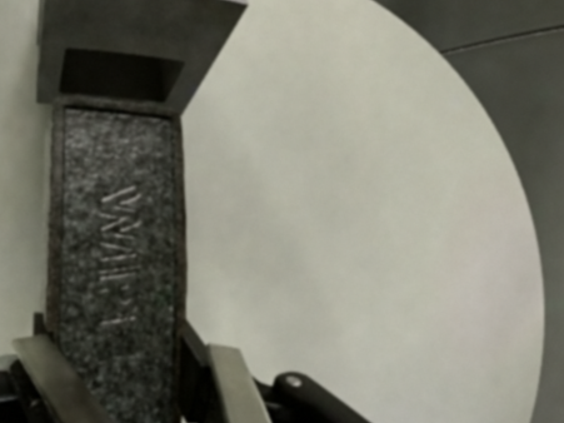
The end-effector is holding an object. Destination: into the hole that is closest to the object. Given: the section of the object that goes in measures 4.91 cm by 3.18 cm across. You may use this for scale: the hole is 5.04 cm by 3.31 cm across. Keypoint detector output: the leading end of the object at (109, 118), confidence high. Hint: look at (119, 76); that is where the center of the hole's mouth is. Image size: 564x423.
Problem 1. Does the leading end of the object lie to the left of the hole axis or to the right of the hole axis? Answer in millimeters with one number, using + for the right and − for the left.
-5
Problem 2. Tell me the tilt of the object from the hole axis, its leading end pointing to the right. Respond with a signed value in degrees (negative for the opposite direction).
+1
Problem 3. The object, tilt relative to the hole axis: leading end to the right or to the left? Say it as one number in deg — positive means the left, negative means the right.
-1
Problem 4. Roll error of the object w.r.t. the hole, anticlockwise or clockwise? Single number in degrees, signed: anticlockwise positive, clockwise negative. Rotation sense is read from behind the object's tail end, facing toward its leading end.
-1
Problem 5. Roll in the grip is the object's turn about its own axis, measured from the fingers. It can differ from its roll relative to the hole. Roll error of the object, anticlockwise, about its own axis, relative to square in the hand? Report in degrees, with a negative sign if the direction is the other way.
-2
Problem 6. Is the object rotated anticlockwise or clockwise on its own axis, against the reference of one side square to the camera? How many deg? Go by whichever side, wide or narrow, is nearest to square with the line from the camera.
13° clockwise
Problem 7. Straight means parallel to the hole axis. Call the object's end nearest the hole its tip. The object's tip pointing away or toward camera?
toward
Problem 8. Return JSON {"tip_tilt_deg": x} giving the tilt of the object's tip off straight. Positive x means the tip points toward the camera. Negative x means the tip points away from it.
{"tip_tilt_deg": 5}
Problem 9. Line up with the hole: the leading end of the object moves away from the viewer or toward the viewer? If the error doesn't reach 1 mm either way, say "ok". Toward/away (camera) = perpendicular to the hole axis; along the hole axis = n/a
Away
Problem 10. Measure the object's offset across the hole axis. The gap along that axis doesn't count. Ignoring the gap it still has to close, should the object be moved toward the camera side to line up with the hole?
No
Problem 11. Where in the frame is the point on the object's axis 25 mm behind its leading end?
(110, 176)
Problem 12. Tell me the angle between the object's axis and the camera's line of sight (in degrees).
63
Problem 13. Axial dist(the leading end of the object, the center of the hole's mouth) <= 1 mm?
No
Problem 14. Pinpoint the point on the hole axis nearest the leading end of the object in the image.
(122, 128)
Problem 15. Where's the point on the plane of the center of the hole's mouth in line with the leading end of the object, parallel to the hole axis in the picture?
(107, 65)
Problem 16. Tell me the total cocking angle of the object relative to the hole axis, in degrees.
5
